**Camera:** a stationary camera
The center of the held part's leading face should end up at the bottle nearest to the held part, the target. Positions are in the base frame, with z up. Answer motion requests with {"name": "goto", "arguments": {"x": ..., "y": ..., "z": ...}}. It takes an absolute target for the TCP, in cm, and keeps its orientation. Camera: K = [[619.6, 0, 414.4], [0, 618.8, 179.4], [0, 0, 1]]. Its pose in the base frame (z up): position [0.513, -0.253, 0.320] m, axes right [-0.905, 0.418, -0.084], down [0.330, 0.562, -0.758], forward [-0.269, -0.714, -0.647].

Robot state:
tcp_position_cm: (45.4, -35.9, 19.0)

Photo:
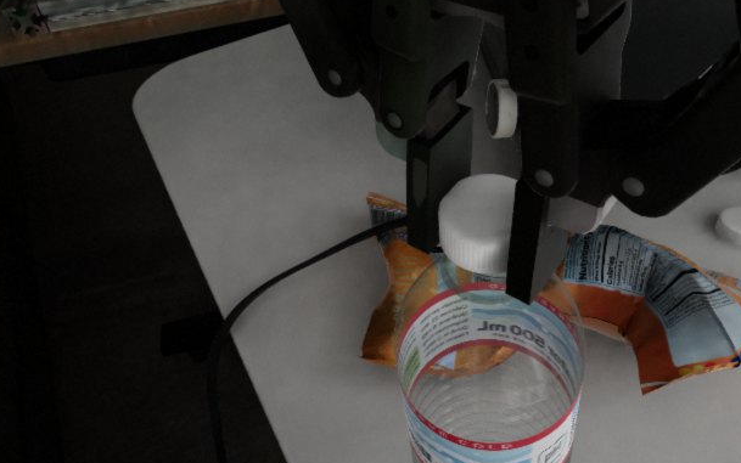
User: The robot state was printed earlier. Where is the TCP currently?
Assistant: (45.4, -35.9, 19.0)
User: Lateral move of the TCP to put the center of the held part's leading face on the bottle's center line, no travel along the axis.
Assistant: {"name": "goto", "arguments": {"x": 45.4, "y": -35.9, "z": 19.0}}
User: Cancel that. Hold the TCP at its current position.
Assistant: {"name": "goto", "arguments": {"x": 45.4, "y": -35.9, "z": 19.0}}
